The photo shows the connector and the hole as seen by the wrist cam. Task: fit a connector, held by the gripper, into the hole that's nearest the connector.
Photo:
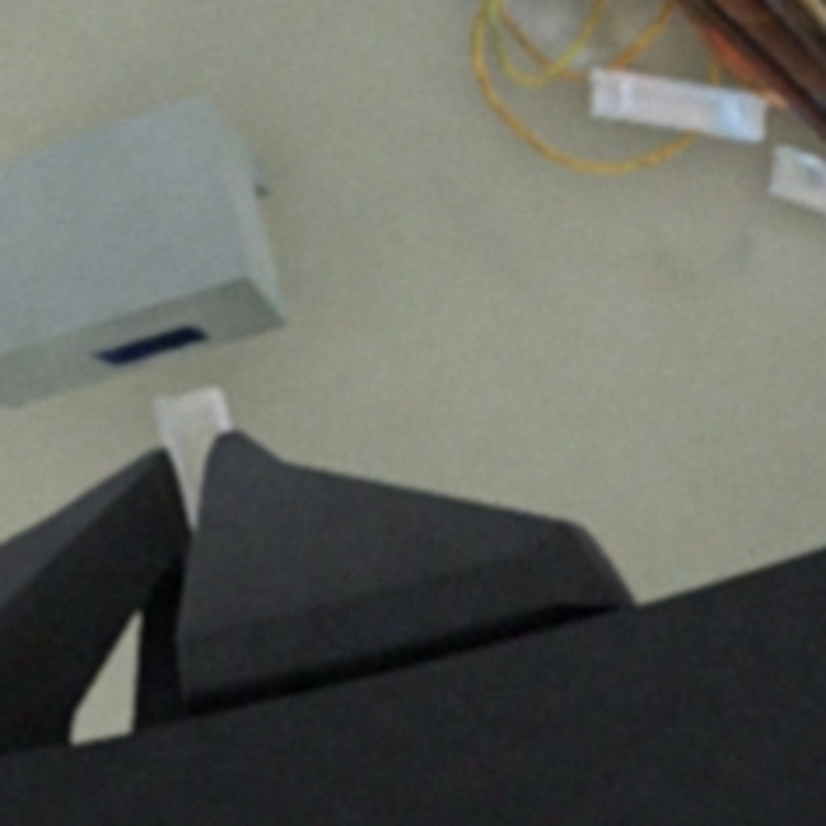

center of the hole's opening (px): (152, 346)
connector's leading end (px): (186, 391)
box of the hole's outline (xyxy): [94, 325, 207, 365]
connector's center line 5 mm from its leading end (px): (195, 430)
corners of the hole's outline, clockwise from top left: (94, 354), (188, 325), (207, 339), (120, 365)
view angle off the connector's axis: 80 deg
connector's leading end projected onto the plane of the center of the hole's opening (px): (173, 338)
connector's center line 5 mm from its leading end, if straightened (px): (195, 430)
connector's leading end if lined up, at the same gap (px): (165, 399)
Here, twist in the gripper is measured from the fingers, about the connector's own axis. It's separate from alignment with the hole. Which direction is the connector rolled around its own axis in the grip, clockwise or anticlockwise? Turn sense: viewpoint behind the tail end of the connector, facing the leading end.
anticlockwise
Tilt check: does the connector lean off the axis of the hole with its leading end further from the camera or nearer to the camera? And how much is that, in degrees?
0 deg
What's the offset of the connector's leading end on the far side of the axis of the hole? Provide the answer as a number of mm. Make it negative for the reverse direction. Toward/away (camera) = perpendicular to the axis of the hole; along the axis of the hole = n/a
-1.6
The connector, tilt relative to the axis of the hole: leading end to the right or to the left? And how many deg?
0 deg
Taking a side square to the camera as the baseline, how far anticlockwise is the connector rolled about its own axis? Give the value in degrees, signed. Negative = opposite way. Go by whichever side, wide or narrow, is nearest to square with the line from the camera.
23
